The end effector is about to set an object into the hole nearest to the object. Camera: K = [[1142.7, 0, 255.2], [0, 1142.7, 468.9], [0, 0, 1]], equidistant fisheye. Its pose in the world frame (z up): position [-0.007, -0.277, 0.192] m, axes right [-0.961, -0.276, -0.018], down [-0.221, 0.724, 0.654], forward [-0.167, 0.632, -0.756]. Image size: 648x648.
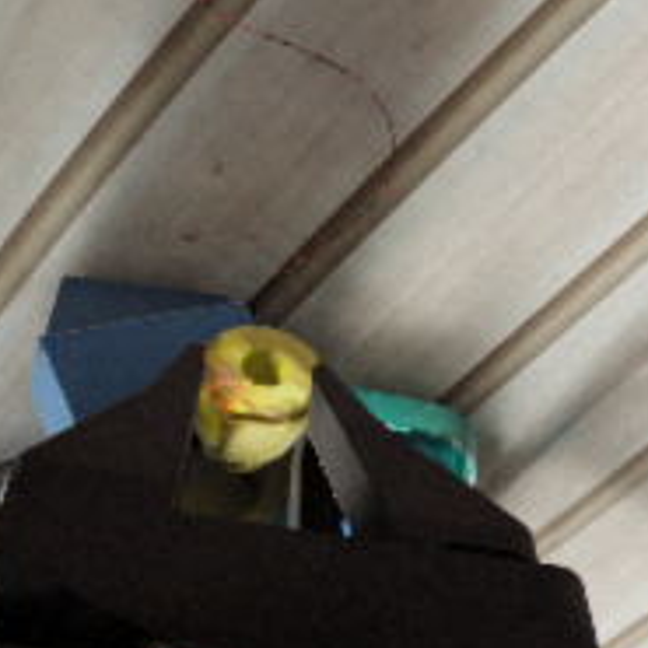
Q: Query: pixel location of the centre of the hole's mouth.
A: x=203, y=462

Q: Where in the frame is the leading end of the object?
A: x=235, y=445

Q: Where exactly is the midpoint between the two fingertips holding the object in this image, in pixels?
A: x=251, y=382

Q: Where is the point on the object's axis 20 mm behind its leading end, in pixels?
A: x=261, y=378

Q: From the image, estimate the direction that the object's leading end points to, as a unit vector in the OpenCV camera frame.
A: [-0.24, 0.57, 0.79]

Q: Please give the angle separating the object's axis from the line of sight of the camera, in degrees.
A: 39 deg

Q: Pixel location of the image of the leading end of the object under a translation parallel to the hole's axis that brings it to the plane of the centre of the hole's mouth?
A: x=230, y=456

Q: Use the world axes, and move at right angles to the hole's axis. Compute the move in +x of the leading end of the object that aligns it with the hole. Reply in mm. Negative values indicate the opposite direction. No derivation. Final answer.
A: 5

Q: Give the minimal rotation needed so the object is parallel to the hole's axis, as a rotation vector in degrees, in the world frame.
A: [-1, 0, -1]

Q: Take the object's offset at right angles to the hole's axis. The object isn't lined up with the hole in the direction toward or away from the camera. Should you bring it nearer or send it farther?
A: Nearer

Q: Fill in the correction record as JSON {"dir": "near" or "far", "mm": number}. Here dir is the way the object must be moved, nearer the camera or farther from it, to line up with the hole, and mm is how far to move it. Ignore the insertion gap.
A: {"dir": "near", "mm": 4}

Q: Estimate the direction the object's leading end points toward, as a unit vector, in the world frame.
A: [-0.03, 0.98, -0.22]

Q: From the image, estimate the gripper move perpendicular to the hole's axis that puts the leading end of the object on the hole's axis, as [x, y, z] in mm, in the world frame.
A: [5.0, 0.6, 2.6]

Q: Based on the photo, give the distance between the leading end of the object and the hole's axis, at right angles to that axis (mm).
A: 6 mm
